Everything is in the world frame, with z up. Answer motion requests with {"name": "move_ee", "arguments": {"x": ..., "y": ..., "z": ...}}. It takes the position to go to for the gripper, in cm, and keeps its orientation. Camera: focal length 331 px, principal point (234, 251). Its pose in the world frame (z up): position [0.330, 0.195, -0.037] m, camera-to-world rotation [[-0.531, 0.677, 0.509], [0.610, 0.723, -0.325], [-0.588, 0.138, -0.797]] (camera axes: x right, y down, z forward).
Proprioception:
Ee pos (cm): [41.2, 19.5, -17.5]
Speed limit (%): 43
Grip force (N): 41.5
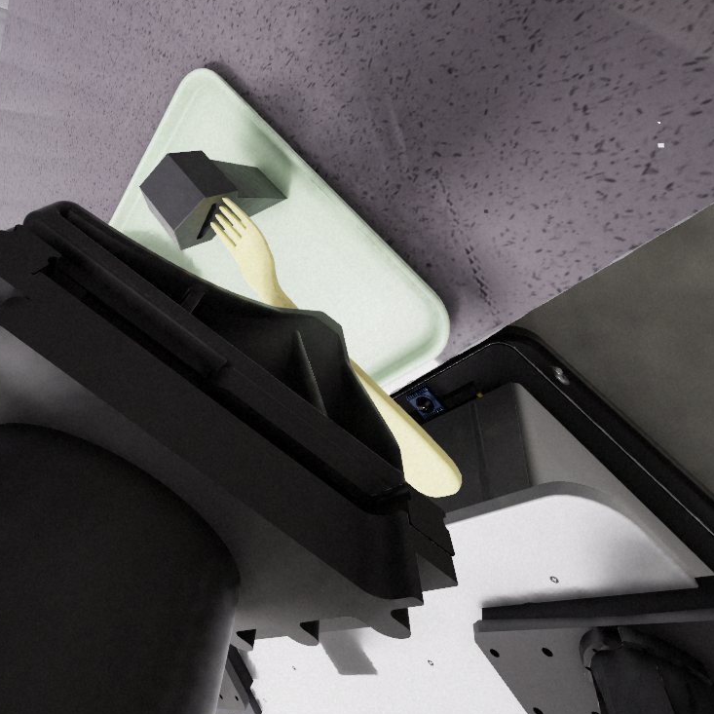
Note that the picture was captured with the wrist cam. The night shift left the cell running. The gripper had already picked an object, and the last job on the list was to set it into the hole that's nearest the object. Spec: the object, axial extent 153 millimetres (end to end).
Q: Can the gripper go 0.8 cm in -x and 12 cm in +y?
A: {"name": "move_ee", "arguments": {"x": 40.4, "y": 31.5, "z": -17.5}}
